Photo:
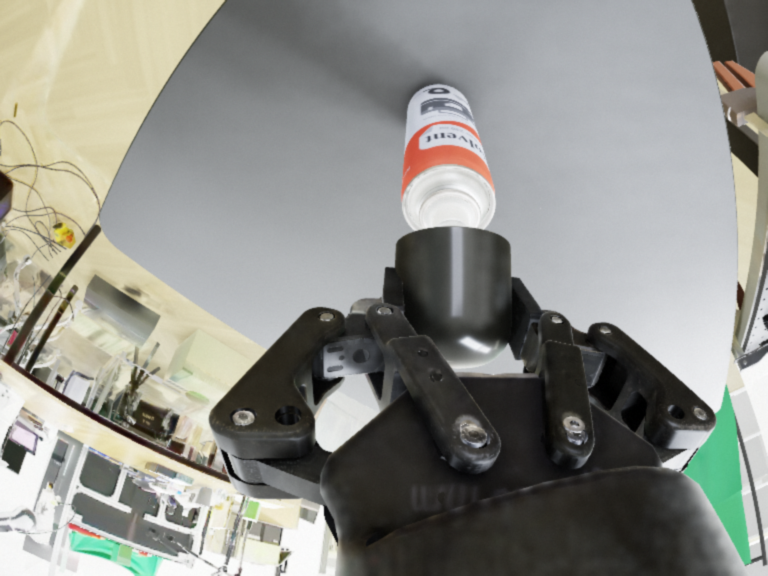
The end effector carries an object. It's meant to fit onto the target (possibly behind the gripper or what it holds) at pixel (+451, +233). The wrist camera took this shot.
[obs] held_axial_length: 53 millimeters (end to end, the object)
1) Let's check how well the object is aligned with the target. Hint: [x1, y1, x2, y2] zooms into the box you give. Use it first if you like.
[340, 150, 590, 400]
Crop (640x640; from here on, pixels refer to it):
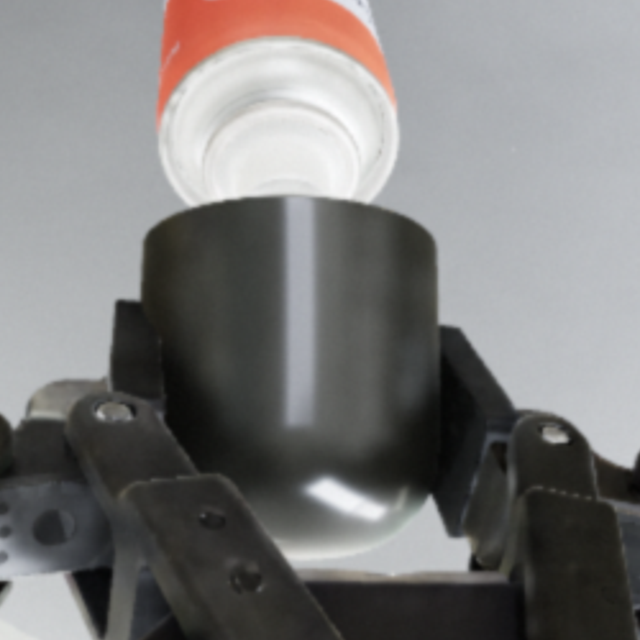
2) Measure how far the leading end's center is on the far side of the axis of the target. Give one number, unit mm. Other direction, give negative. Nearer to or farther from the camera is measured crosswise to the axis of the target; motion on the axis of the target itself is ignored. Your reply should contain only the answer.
-4
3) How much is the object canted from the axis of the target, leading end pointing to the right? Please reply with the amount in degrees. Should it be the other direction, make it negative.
5
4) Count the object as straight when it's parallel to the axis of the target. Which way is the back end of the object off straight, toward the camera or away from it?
Away from the camera, by 28°.
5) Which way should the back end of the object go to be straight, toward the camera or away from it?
Toward the camera, by 28°.
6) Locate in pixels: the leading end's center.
[289, 252]
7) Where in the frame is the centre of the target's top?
[285, 214]
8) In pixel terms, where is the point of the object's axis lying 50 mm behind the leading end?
[283, 539]
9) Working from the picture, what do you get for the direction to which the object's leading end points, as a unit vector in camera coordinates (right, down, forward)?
[0.06, -0.97, 0.23]
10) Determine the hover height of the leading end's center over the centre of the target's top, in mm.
15 mm
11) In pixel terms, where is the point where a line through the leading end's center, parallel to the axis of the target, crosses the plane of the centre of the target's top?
[285, 198]
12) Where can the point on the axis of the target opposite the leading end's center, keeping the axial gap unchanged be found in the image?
[289, 268]
